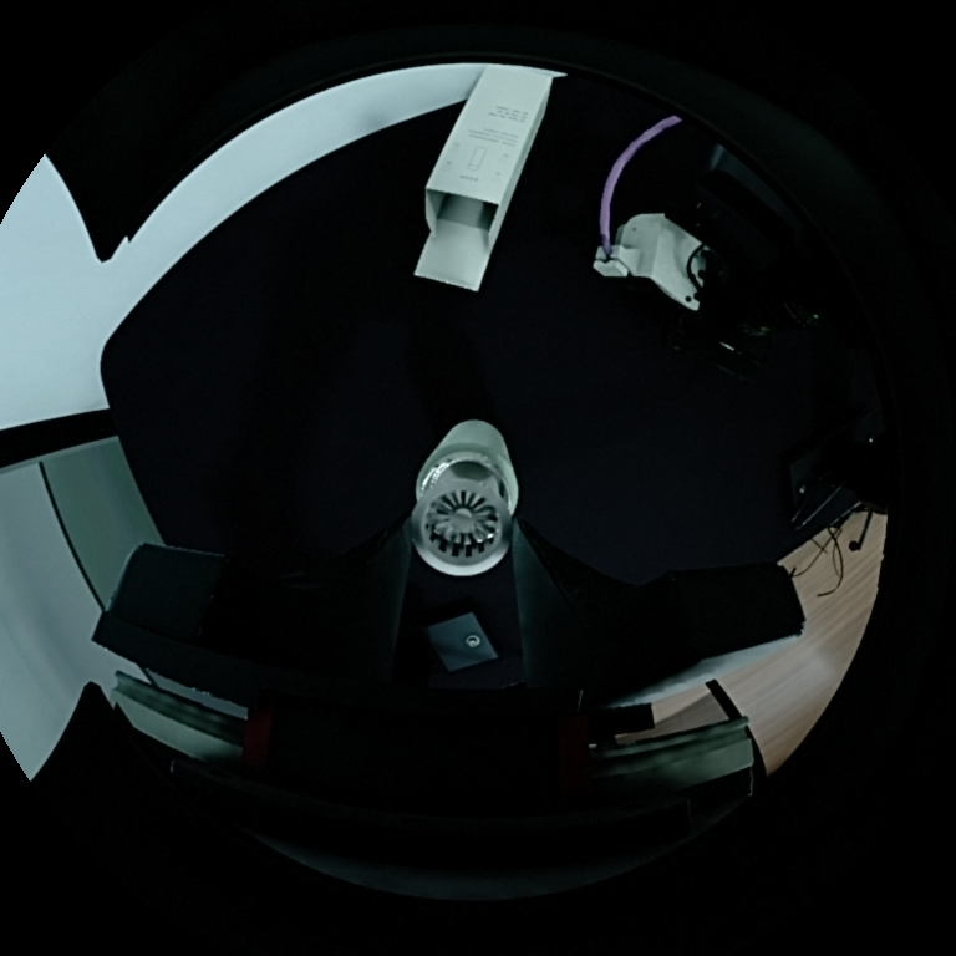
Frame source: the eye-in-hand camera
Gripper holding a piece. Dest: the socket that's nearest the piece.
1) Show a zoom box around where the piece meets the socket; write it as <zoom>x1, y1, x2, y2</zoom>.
<zoom>390, 430, 560, 600</zoom>
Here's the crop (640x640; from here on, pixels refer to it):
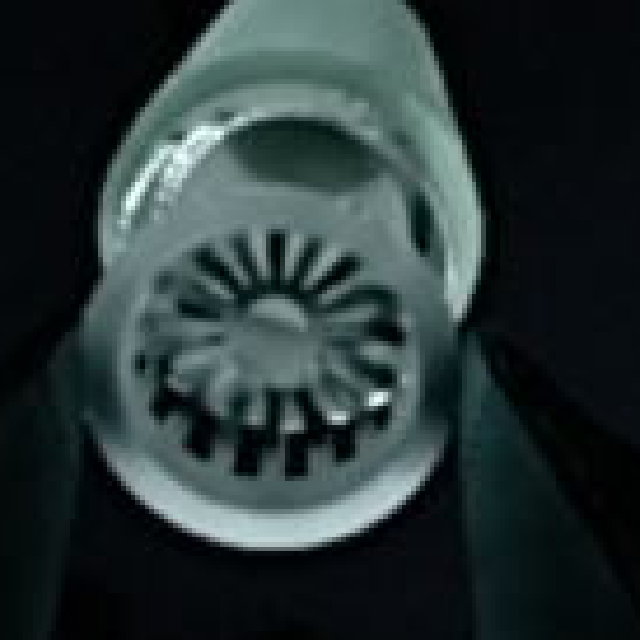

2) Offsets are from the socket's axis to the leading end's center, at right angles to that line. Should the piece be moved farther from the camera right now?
Yes

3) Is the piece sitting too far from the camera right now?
No

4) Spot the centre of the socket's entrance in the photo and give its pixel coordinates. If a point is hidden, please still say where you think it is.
[282, 271]

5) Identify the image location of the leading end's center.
[275, 325]

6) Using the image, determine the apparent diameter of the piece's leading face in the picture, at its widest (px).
255

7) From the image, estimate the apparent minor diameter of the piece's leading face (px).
238

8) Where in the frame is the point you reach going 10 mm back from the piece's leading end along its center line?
[271, 354]

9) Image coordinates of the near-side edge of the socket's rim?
[311, 113]

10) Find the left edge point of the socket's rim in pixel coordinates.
[121, 241]

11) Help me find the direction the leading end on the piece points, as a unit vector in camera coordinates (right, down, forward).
[0.00, -0.23, 0.97]

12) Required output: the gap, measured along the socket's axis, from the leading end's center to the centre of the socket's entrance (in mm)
35.9

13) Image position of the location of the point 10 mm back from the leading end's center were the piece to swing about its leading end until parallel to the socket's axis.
[269, 355]

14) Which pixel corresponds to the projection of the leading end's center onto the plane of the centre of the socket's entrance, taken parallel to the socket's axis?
[290, 241]
